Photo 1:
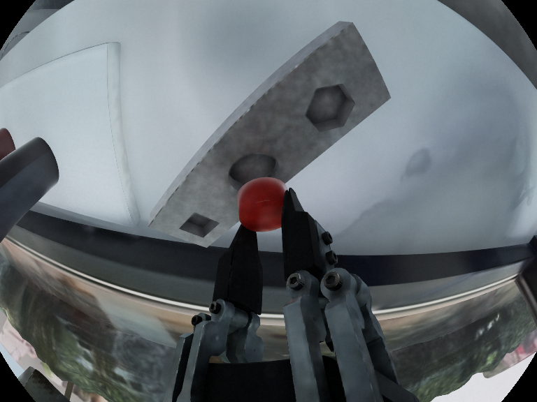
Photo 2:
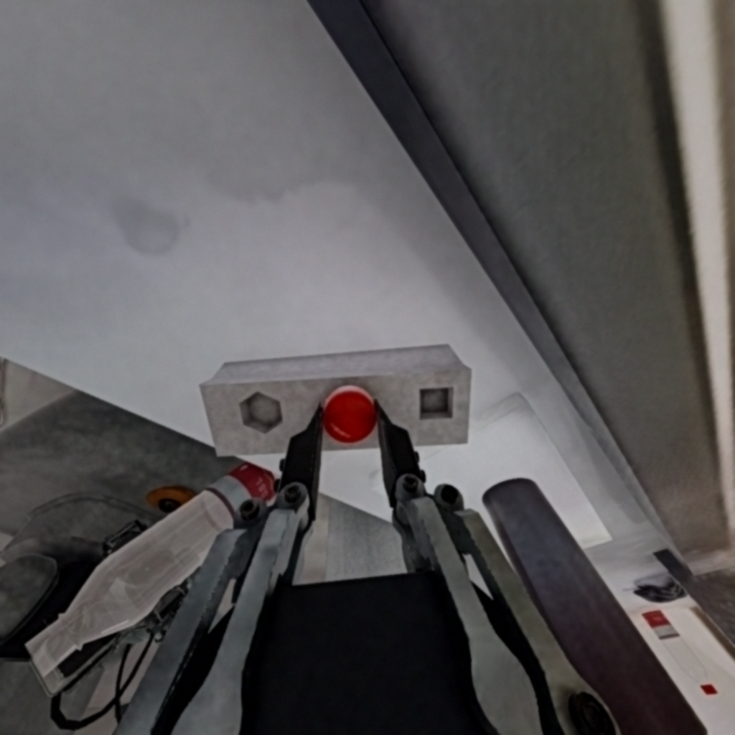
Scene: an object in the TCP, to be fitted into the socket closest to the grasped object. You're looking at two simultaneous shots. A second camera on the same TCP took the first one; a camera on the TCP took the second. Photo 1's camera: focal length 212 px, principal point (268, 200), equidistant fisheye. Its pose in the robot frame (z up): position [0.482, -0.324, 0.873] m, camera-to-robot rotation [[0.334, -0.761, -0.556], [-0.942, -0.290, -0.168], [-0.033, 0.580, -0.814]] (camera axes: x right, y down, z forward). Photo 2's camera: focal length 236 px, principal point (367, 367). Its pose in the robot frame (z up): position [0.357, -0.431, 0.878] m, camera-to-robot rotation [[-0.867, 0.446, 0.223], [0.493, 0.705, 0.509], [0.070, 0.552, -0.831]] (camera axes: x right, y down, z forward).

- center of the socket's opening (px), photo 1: (254, 174)
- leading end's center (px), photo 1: (262, 195)
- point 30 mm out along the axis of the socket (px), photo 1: (264, 210)
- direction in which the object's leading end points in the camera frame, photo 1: [-0.16, -0.77, 0.62]
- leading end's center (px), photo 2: (349, 408)
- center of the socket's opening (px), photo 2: (348, 408)
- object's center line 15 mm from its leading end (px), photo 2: (350, 419)
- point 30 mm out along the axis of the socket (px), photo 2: (344, 430)
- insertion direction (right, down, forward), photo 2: [0.00, -0.25, 0.97]
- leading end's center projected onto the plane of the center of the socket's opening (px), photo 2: (350, 400)
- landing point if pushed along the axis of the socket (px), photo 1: (258, 181)
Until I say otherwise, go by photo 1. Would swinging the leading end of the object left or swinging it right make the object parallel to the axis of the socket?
left
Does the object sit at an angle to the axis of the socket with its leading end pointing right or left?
right
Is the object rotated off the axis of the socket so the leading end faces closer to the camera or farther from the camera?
closer
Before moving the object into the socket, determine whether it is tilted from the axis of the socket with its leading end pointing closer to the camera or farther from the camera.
closer
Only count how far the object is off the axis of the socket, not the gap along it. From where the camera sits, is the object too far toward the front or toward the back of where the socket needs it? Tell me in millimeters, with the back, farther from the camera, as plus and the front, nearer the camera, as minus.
+6 mm
